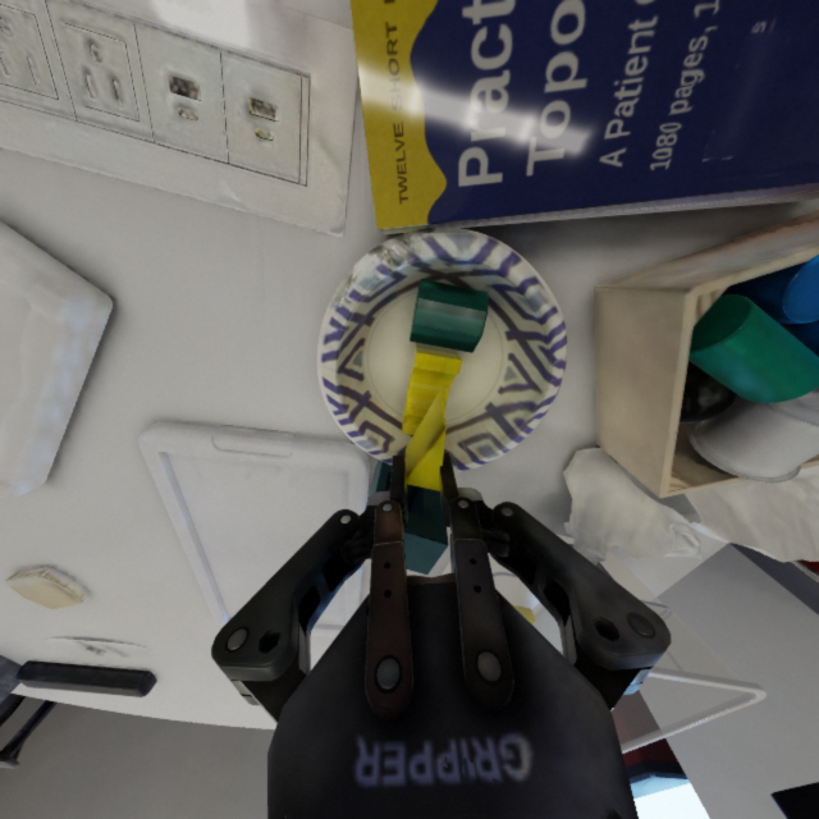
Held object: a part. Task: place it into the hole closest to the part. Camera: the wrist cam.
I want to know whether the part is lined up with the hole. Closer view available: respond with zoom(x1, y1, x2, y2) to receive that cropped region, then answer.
zoom(310, 350, 510, 550)
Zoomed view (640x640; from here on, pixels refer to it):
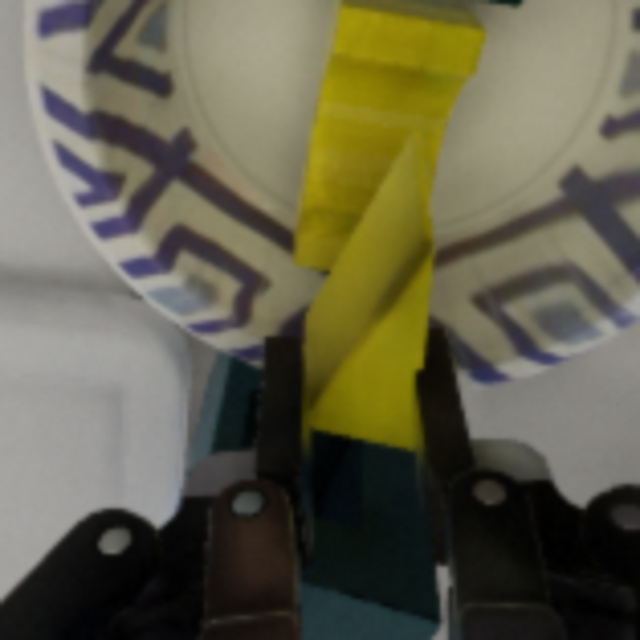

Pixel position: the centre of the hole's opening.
x=303, y=454

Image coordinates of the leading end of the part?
x=356, y=380

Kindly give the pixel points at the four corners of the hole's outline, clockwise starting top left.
x=250, y=387, x=361, y=423, x=363, y=532, x=233, y=491

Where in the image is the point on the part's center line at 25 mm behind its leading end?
x=405, y=313

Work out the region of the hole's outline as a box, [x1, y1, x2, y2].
[233, 387, 363, 532]

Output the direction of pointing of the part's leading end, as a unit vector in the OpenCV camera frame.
[-0.35, 0.68, 0.65]

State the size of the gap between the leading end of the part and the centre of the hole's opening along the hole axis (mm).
18.3

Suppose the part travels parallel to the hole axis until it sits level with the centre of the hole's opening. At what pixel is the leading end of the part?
x=326, y=439

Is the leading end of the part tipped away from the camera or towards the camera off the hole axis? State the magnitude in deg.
15 degrees away

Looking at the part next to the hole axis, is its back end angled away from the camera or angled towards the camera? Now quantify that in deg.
15 degrees towards

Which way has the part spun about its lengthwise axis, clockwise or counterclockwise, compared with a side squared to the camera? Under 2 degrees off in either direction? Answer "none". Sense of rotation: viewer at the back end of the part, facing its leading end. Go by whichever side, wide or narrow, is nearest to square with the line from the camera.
Counterclockwise

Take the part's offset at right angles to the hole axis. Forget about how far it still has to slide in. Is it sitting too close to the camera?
No

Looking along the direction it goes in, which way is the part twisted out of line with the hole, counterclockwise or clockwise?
It's twisted 7° counterclockwise out of line.
